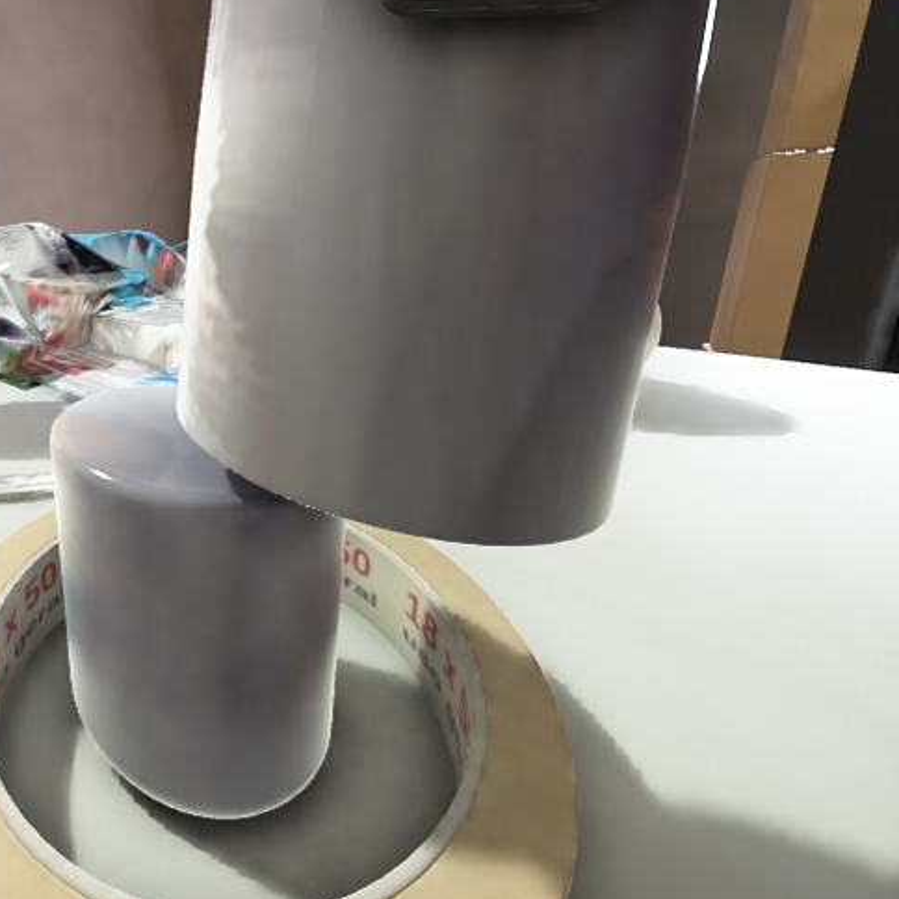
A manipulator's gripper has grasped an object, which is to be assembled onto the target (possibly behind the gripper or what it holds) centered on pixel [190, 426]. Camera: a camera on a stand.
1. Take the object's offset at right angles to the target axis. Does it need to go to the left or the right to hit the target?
left

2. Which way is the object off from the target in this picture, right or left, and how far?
Right, 23.5 mm

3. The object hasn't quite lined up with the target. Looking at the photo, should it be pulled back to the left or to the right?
It should be pulled back to the left.

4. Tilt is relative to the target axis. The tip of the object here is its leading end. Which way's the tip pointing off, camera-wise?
Away from the camera.

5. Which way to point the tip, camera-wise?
Toward the camera.

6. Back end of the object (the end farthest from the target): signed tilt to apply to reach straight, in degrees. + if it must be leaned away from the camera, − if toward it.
2°

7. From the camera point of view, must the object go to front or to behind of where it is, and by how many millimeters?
To behind, 11.5 mm

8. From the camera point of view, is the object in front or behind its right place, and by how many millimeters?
In front, 11.5 mm

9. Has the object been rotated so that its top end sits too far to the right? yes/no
yes

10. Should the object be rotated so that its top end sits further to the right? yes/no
no

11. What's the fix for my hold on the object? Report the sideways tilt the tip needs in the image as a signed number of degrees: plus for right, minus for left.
3°
